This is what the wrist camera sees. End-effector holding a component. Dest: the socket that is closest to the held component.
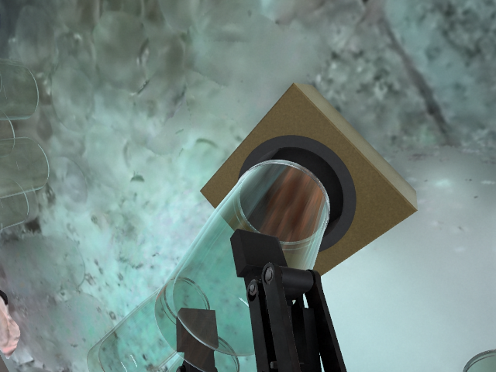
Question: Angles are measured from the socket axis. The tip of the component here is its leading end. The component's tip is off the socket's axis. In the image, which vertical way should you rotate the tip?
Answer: Down
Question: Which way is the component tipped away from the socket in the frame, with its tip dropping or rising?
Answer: rising
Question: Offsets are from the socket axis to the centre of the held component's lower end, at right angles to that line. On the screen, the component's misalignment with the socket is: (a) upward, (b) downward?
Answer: (b) downward
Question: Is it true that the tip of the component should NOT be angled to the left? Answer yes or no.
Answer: yes
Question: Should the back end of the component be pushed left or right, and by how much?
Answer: Left, 5.8°
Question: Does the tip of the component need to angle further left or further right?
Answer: Further right
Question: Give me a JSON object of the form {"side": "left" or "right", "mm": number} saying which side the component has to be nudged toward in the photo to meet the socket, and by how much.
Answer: {"side": "right", "mm": 3.4}
